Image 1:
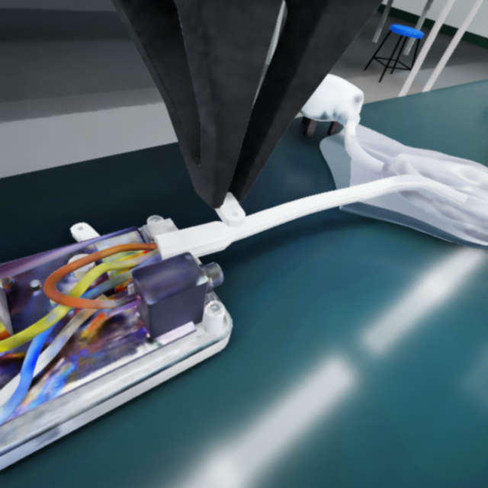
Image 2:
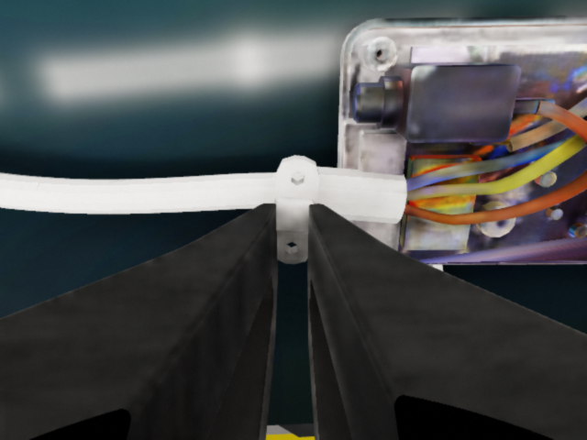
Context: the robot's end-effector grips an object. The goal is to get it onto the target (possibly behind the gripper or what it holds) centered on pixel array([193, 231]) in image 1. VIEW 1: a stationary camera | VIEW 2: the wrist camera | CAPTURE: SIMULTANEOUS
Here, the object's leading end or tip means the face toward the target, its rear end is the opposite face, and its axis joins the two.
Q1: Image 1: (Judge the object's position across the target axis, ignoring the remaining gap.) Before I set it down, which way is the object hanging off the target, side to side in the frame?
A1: Right
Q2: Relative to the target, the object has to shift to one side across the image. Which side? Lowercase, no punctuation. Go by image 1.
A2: left
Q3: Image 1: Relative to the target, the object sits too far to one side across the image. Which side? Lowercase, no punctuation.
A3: right
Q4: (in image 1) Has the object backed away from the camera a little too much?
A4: Yes
